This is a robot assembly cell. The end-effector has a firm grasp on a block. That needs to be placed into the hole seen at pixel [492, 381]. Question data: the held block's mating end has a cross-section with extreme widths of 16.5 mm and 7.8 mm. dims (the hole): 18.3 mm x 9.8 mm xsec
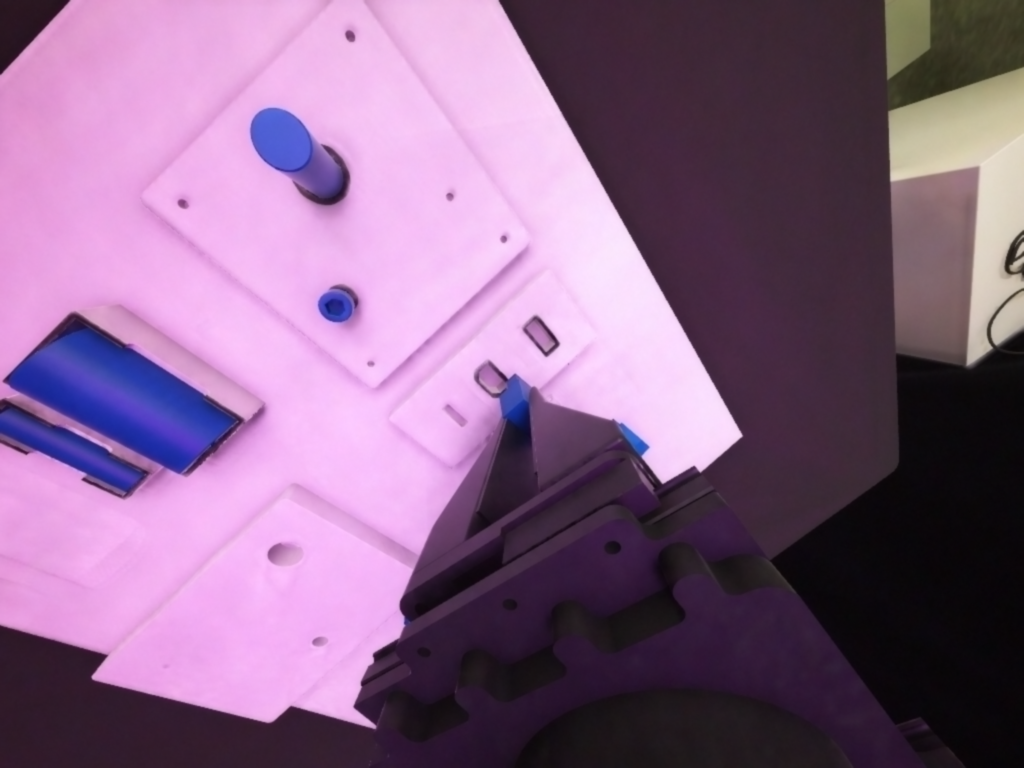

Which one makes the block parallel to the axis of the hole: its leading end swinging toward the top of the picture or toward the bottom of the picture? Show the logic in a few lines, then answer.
Leading end at x=521, y=388
20 mm back along its center line: x=528, y=413
If it were straight, that would be at x=534, y=405
The difference has a component of 7.9 px toward the bottom of the picture
At about 2.16 px/mm, that's 7.9 / 2.16 = 3.7 mm
Its back end leans asin(3.7 / 20) = 11° that way, so its leading end points toward the top of the picture
=> Down
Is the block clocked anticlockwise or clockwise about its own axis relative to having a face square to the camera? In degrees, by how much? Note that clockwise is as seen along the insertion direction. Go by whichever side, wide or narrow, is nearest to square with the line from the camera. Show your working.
Across its leading end, its midline runs from x=515, y=393 to x=527, y=383
Square to the camera, that would run from x=513, y=390 to x=529, y=386
So it's rolled about 30° anticlockwise
=> 30° anticlockwise
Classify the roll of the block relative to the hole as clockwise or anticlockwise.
Anticlockwise
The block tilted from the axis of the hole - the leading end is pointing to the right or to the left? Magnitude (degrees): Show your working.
Leading end at x=521, y=388
20 mm back along its center line: x=528, y=413
If it were straight, that would be at x=534, y=405
The difference has a component of 5.7 px to the left
At about 2.27 px/mm, that's 5.7 / 2.27 = 2.5 mm
Its back end leans asin(2.5 / 20) = 7° that way, so its leading end points to the right
=> 7° right
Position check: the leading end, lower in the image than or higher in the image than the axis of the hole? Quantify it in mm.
5.9 mm higher
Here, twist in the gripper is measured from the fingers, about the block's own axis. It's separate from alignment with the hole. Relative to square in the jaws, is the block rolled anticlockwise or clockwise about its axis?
Anticlockwise
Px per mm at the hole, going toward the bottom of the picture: 1.7
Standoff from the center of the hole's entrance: 30.0 mm
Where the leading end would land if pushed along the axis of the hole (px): x=506, y=370
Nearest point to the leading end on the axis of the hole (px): x=504, y=401
